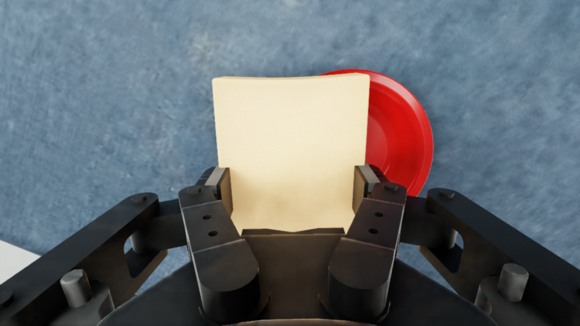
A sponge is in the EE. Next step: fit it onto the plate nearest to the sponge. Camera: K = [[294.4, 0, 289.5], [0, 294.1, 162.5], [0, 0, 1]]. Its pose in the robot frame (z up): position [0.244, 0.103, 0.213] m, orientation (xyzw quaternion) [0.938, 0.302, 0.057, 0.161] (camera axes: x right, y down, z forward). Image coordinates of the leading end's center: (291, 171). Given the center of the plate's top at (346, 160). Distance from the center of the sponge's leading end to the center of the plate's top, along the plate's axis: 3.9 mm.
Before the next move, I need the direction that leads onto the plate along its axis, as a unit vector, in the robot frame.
[0.00, 0.00, -1.00]
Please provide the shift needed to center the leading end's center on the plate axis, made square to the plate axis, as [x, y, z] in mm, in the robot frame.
[22.0, 22.1, 0.0]
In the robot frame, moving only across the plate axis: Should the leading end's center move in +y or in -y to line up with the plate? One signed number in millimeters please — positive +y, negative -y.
22.1
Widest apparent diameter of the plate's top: 177 px
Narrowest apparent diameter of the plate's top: 162 px
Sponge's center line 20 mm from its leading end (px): (291, 185)
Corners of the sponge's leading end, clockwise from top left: (219, 76), (359, 72), (351, 248), (236, 251)
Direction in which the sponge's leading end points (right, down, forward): [0.00, -0.32, 0.95]
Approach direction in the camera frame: [-0.01, -0.34, 0.94]
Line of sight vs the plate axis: 22°
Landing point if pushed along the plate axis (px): (291, 168)
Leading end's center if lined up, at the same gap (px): (347, 162)
